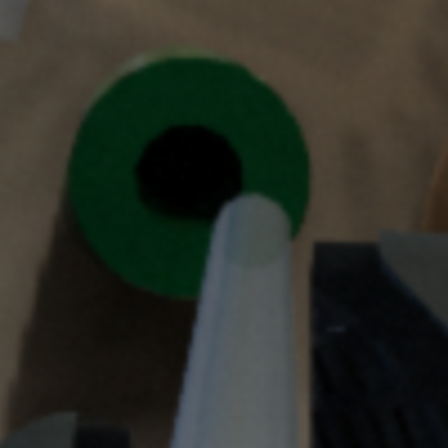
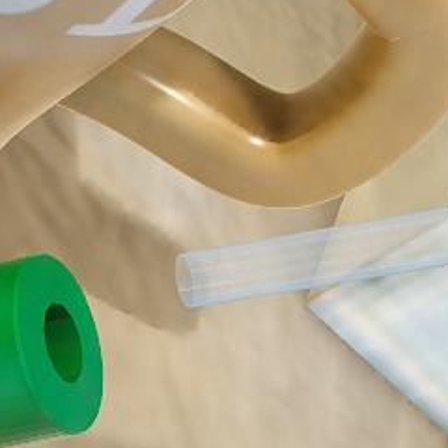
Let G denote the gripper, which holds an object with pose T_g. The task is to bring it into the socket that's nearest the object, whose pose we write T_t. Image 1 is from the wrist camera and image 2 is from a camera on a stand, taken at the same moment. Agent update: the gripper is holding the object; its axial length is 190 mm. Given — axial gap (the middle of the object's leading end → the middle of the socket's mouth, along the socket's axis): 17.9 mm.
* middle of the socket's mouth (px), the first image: (189, 178)
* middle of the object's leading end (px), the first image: (252, 232)
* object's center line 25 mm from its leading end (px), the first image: (250, 261)
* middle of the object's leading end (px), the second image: (184, 281)
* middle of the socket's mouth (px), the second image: (63, 343)
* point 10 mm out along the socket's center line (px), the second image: (128, 328)
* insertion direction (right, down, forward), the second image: [-0.95, 0.21, 0.22]
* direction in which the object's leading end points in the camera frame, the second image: [-0.97, 0.15, 0.21]
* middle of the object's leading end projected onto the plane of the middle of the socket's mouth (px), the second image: (71, 307)
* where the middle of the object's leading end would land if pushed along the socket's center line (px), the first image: (244, 216)
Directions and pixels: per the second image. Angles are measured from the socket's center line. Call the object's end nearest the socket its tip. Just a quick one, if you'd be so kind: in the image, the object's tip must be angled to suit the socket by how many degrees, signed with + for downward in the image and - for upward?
+3°
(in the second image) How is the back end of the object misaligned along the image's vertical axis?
Tilted down
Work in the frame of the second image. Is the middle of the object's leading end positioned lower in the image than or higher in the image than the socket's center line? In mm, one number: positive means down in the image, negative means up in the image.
-5
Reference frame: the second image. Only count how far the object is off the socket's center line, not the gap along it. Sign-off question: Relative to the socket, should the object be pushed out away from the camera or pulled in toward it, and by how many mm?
In toward the camera, 6 mm
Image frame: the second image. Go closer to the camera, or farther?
Closer.
